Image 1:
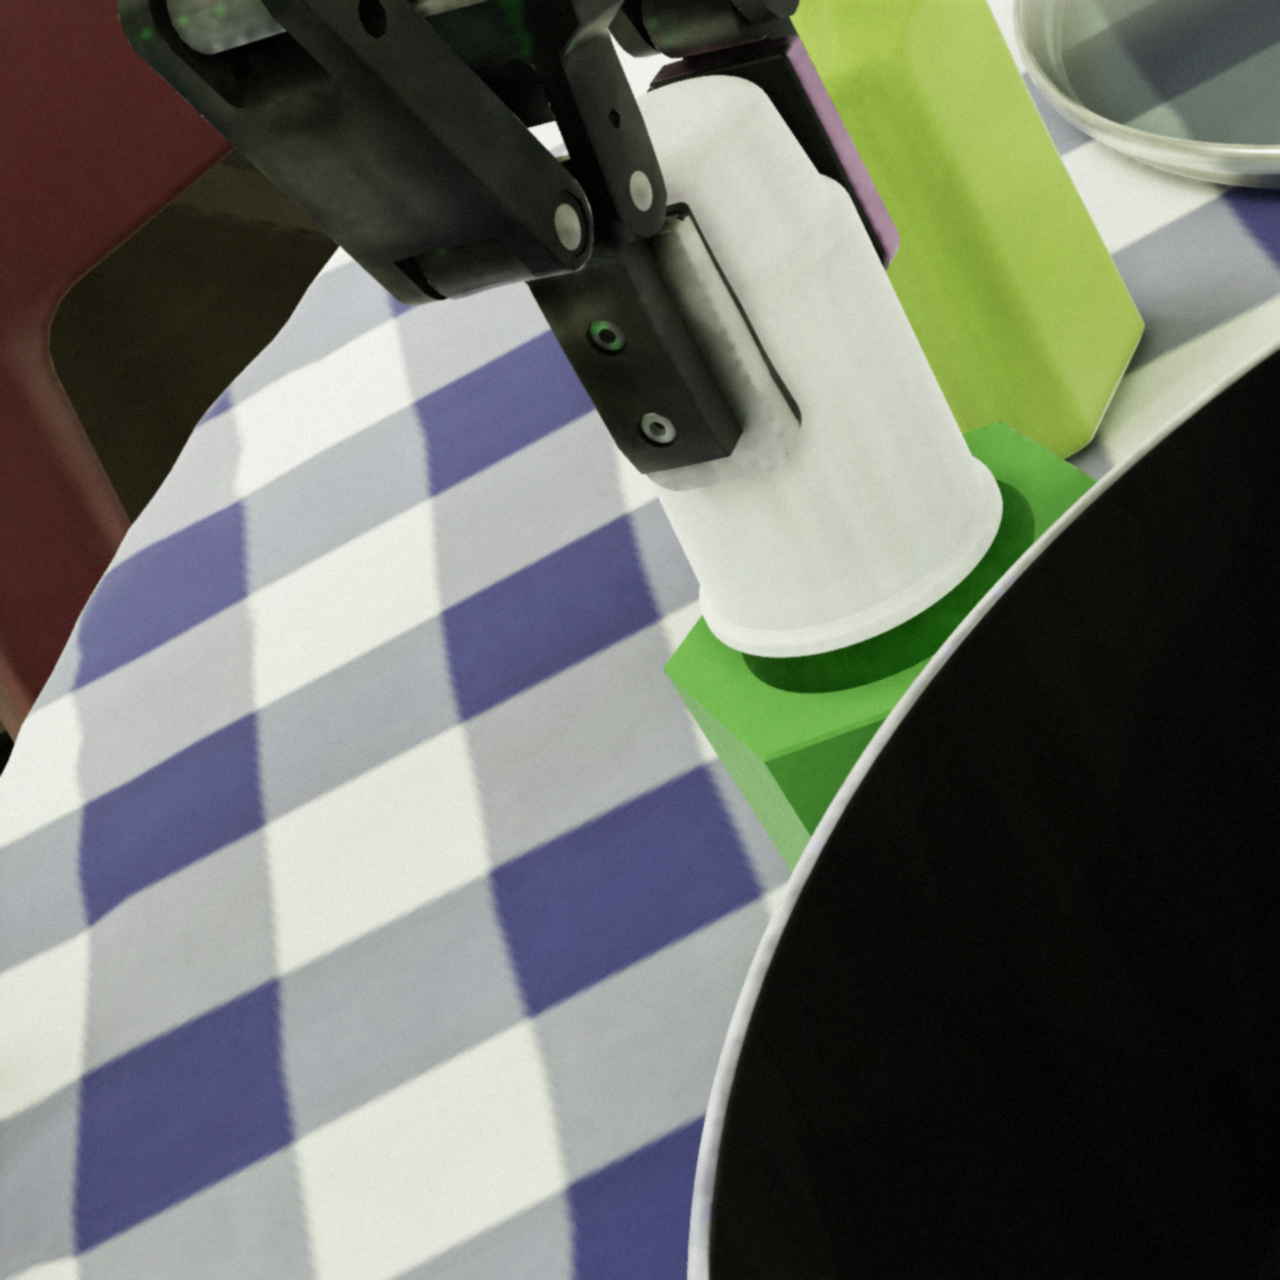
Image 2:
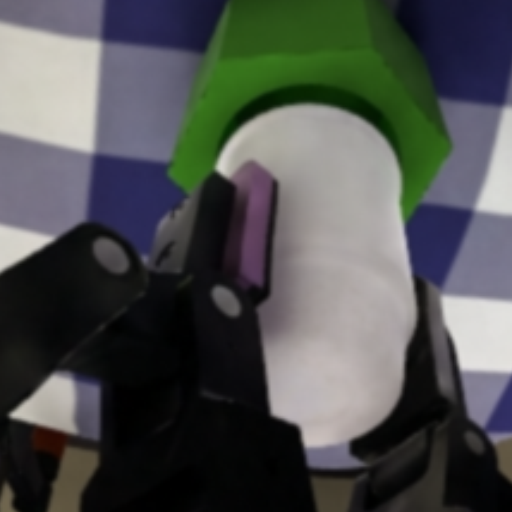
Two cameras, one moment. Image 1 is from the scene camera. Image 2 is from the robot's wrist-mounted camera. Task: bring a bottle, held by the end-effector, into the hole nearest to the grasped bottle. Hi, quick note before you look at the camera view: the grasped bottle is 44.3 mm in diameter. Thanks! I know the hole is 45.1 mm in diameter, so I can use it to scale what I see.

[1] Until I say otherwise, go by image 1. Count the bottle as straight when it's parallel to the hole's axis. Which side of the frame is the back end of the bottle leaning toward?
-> Right
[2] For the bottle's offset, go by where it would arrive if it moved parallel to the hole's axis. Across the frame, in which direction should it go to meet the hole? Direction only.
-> right
